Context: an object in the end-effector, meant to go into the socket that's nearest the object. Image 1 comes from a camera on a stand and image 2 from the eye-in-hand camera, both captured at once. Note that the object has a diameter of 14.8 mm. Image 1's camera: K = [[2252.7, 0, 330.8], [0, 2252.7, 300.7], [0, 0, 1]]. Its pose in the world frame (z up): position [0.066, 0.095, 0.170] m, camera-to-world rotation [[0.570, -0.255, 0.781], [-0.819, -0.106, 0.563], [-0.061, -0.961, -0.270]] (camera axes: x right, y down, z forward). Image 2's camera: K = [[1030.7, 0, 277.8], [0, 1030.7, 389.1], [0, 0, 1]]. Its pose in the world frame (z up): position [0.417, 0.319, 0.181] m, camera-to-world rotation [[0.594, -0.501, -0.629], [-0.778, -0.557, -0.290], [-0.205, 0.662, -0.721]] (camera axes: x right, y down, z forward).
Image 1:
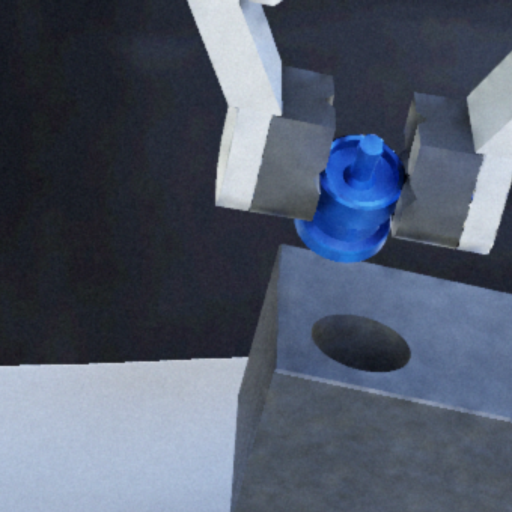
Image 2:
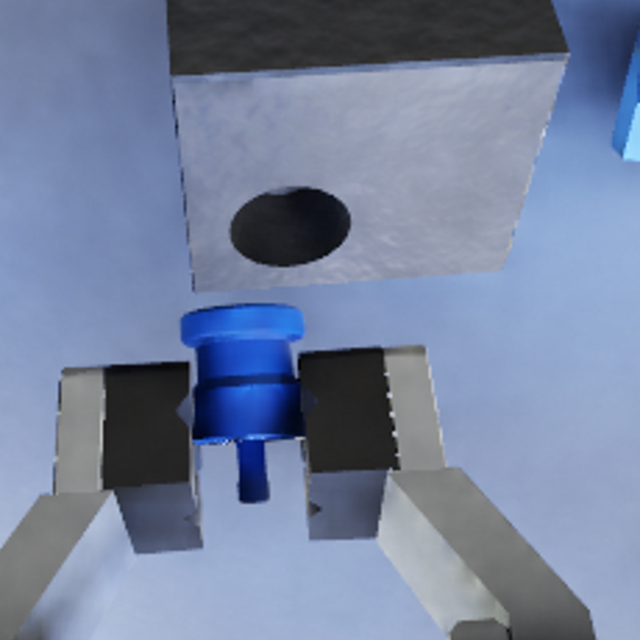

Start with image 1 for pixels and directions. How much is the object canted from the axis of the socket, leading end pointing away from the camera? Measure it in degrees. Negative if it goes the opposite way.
26.7
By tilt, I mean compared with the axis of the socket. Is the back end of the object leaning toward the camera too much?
Yes
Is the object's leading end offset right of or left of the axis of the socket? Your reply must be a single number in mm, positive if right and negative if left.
-8.3
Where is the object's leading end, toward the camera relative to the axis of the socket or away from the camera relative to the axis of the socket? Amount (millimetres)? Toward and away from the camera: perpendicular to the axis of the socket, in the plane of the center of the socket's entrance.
Away, 4.1 mm
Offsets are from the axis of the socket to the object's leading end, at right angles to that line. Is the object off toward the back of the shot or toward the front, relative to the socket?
Toward the back
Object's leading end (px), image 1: (340, 224)
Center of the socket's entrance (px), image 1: (361, 342)
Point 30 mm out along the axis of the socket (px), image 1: (411, 178)
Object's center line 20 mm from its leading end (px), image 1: (368, 151)
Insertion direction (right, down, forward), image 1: [-0.24, 0.83, 0.50]
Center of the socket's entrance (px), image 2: (290, 228)
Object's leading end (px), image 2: (241, 313)
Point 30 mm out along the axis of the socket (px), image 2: (316, 425)
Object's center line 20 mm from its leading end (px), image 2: (252, 482)
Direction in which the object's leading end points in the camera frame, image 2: [-0.07, -0.99, 0.08]
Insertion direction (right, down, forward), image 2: [-0.09, -0.85, 0.52]
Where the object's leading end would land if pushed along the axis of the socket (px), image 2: (231, 205)
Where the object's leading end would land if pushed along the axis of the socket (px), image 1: (314, 315)
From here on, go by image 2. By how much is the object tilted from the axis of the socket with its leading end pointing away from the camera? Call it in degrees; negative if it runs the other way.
-26.8
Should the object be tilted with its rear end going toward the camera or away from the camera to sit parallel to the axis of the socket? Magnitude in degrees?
Toward, 26.8 degrees
